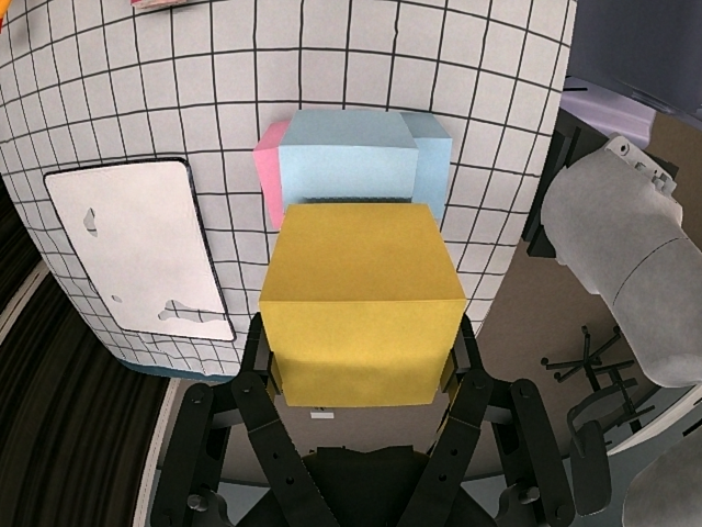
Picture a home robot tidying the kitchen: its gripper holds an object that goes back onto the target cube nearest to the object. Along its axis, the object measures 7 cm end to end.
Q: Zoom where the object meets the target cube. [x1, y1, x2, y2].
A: [140, 127, 540, 527]
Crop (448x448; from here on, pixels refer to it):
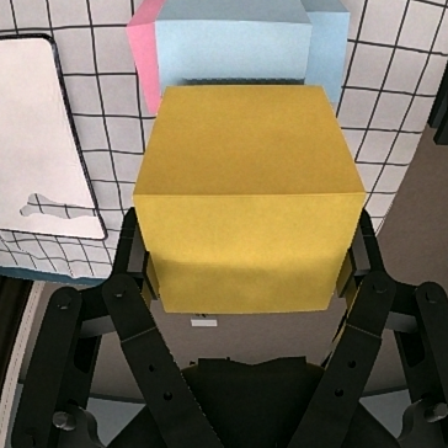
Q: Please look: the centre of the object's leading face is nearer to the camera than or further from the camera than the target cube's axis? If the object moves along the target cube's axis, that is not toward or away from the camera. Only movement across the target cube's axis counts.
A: further
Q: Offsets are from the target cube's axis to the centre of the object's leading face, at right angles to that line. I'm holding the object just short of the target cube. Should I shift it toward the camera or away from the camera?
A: I should shift it toward the camera.
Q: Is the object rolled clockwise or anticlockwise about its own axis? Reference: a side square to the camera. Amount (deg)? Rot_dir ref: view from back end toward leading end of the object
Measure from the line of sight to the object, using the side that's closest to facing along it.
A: 2° clockwise
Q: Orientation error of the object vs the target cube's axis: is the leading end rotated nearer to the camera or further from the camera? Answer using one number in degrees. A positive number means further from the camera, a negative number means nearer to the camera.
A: +4
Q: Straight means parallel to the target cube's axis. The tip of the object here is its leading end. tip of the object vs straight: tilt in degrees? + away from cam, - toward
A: +4°
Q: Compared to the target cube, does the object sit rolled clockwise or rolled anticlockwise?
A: anticlockwise
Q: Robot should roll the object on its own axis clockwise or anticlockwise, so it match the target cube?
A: clockwise
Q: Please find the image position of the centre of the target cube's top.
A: (231, 89)
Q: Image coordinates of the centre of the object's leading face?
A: (243, 148)
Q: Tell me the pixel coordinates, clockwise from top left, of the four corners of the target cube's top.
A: (153, 20), (314, 24), (294, 147), (164, 145)
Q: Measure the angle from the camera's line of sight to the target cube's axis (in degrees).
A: 32
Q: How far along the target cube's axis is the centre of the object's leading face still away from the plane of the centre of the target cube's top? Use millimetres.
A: 14 mm
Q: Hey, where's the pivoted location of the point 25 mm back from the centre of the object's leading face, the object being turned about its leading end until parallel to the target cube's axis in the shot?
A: (245, 185)
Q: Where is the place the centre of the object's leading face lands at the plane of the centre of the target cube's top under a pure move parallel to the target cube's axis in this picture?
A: (243, 131)
